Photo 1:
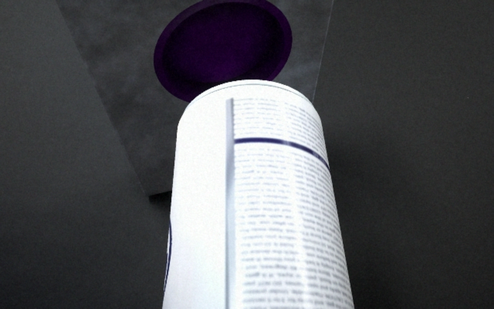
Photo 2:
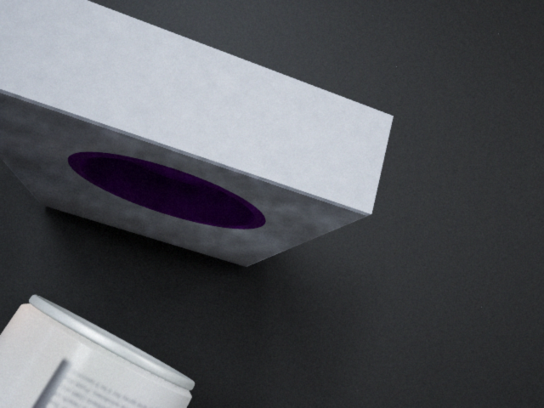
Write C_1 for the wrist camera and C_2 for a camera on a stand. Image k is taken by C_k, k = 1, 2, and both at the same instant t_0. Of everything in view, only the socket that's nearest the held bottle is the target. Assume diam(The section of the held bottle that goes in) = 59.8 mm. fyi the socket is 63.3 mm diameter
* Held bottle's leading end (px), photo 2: [116, 338]
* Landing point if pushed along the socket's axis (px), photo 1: [221, 48]
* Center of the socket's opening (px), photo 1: [225, 57]

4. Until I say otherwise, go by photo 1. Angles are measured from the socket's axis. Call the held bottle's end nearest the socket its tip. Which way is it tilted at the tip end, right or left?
right
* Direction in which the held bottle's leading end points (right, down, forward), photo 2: [0.46, -0.83, 0.32]
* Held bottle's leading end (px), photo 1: [249, 128]
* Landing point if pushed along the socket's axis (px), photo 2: [166, 190]

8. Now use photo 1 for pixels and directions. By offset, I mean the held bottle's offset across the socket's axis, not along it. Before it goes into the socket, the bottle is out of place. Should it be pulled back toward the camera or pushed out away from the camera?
Pushed out

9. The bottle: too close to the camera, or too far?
Too close
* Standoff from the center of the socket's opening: 0.0510 m
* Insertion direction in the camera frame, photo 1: [-0.26, -0.81, 0.53]
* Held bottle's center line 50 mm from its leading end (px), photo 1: [254, 238]

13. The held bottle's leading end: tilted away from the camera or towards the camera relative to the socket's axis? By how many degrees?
Away, 4°

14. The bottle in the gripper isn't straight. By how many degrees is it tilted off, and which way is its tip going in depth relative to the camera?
4°, tip away from the camera
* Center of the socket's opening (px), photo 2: [169, 195]
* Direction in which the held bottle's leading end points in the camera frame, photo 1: [-0.03, -0.82, 0.58]
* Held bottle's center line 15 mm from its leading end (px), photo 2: [89, 383]
